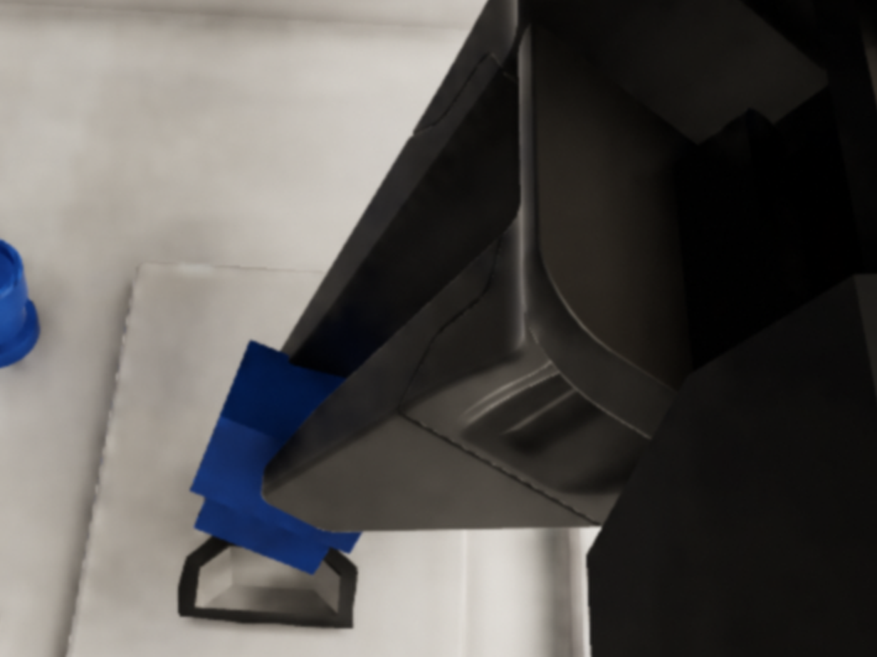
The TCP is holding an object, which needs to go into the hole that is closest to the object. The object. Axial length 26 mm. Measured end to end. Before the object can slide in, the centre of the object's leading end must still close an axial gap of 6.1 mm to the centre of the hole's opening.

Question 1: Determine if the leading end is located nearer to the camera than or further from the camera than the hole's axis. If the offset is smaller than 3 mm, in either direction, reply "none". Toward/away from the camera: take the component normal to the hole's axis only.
further
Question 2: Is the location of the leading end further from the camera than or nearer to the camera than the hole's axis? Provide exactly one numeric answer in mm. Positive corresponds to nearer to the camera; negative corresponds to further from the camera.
-4
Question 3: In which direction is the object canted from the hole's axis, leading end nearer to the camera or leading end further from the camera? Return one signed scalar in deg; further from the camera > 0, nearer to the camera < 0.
0
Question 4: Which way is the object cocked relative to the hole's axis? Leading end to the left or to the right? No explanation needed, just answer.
left
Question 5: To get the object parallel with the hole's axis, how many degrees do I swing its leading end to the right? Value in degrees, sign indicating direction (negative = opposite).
+16
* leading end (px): (262, 527)
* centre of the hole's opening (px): (269, 578)
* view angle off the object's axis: 35°
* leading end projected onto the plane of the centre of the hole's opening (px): (263, 551)
